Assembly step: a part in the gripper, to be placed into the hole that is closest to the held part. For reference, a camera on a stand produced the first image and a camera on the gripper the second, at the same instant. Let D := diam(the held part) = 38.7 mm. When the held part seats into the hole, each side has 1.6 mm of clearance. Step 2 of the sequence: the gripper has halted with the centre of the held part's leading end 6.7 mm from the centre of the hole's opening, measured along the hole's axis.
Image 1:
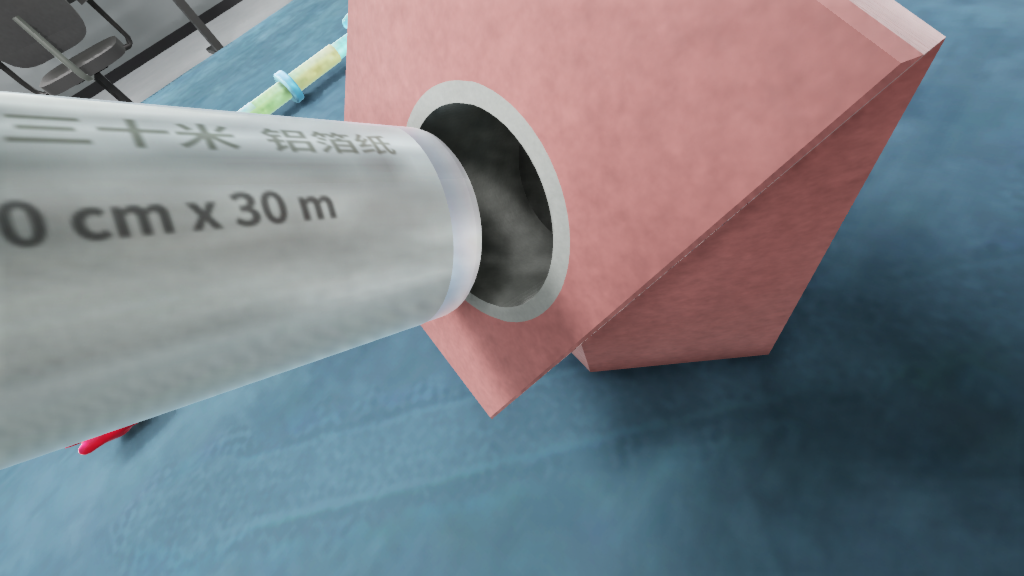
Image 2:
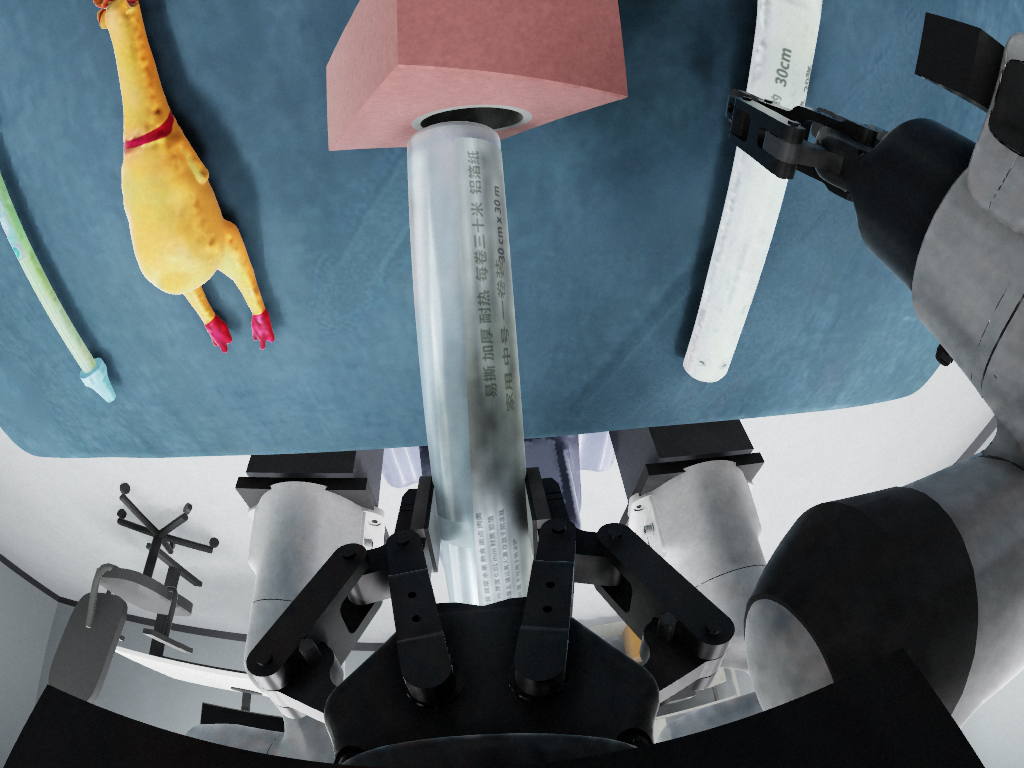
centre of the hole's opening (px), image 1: (472, 214)
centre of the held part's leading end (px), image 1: (423, 226)
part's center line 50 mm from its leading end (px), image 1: (81, 270)
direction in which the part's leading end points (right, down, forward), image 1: [0.66, -0.22, 0.72]
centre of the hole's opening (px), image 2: (472, 120)
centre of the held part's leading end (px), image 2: (453, 139)
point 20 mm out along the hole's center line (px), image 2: (474, 167)
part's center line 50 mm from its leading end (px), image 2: (460, 253)
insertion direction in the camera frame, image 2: [-0.06, -0.95, -0.32]
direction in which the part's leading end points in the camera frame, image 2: [-0.08, -0.99, -0.10]
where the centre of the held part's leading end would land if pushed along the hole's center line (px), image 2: (452, 124)
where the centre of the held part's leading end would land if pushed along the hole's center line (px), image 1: (448, 216)
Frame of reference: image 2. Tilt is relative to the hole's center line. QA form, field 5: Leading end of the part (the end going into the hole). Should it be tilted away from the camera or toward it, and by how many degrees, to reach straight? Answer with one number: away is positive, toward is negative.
-13°
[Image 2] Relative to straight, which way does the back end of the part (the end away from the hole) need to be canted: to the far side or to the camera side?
Far side
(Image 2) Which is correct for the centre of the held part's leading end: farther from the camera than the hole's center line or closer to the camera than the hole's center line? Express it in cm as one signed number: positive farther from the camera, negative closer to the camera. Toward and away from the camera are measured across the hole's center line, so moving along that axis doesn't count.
+0.35
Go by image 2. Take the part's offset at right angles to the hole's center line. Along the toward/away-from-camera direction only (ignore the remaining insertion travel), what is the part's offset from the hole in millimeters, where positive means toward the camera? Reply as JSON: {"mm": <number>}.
{"mm": -3.5}
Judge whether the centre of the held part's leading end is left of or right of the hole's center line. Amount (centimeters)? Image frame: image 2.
left, 0.81 cm
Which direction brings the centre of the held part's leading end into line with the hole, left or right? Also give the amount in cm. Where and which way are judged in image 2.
right, 0.81 cm
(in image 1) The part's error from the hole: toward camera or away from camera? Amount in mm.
Away from camera, 8.7 mm.
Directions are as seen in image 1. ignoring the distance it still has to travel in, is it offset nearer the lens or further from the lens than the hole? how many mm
further from the lens, 8.7 mm
